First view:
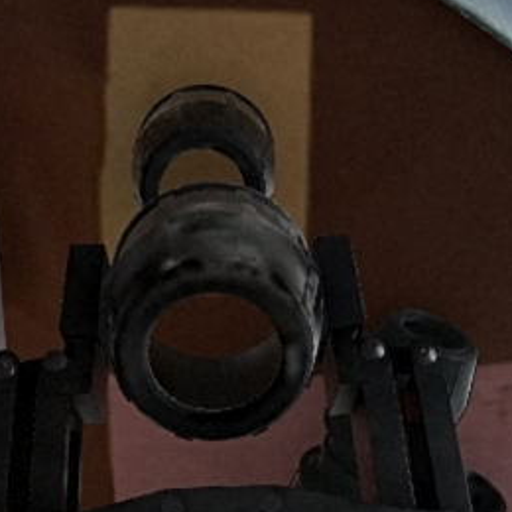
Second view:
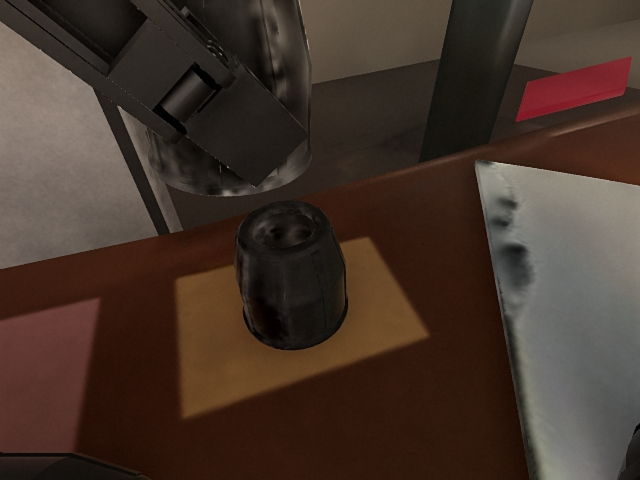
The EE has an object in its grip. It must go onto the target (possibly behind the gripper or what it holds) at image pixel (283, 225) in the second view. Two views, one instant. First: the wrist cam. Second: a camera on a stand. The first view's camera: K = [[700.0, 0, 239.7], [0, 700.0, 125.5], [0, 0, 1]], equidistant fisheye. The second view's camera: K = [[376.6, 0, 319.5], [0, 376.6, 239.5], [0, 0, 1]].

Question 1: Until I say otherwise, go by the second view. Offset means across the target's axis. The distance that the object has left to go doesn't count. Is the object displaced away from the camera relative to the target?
No

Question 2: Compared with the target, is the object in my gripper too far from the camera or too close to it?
It's too close to the camera.

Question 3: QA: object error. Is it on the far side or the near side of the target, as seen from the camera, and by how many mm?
Near side, 3.8 mm

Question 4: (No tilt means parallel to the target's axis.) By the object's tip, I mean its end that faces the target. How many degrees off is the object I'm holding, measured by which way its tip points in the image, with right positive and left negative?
-6°

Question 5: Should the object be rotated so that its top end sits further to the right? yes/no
no

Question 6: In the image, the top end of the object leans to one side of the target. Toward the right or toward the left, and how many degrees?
Toward the right, 6°

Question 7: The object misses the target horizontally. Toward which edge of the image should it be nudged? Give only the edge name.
right

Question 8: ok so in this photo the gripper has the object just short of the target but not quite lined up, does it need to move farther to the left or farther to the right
farther to the right

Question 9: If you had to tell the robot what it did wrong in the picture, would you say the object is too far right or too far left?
I'd say it's too far left.
